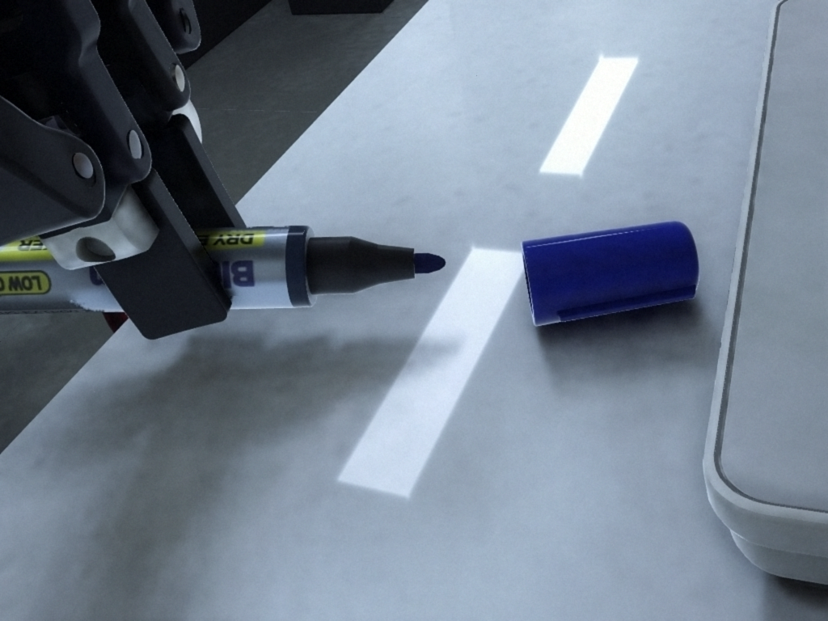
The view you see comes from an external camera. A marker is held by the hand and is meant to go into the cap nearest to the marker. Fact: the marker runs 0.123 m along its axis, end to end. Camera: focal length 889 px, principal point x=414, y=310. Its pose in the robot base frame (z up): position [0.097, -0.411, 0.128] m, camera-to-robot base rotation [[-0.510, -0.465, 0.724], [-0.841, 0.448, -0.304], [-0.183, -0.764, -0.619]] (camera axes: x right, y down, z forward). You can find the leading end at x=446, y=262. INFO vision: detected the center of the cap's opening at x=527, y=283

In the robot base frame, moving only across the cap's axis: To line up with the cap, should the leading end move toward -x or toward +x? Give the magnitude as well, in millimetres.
-x, 7.7 mm
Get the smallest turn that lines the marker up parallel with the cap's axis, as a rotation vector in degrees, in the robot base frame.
[-6, 3, 4]
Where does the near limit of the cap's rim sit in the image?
x=529, y=284
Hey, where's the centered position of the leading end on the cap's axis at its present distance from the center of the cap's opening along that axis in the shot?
x=450, y=296
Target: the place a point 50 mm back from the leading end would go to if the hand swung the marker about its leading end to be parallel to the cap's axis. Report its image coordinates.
x=230, y=298
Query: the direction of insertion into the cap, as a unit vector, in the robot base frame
[-0.50, -0.87, 0.00]
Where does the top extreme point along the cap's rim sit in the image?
x=522, y=252
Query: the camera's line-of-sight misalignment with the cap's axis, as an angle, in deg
88.0°
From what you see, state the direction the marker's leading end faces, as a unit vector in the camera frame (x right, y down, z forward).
[1.00, -0.02, -0.07]
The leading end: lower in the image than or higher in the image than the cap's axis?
Higher
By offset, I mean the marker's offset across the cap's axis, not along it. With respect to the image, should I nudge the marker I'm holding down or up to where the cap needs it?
down
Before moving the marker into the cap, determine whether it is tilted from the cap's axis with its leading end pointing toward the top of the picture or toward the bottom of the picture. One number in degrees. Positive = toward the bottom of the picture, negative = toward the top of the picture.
7.9
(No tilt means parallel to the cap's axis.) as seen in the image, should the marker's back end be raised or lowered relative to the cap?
it should be lowered.
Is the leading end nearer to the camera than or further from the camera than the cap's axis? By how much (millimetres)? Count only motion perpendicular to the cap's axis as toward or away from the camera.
Can't tell exactly from this view: somewhere between 2.0 mm further and 24.0 mm further. A closer look or another angle would help.
